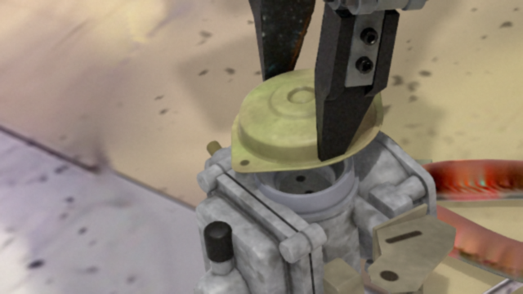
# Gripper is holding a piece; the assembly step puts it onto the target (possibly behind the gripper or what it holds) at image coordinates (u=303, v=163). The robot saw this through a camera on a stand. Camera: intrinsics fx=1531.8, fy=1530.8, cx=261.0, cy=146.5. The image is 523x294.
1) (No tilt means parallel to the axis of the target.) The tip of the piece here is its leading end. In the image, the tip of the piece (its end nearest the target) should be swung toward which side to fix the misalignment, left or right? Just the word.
left
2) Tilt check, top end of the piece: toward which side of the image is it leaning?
Left
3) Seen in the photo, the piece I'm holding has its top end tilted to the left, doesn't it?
Yes
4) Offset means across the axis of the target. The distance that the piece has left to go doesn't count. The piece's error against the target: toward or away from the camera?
Away
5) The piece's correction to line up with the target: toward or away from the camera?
Toward
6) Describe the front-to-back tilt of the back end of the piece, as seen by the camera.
Leaning away from the camera
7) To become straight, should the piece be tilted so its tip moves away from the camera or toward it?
It should be tilted so its tip moves away from the camera.
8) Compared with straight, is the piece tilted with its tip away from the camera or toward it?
It's tilted with its tip toward the camera.
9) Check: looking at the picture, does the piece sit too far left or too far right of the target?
Too far right
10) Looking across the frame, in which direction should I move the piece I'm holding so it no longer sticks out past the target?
To the left.
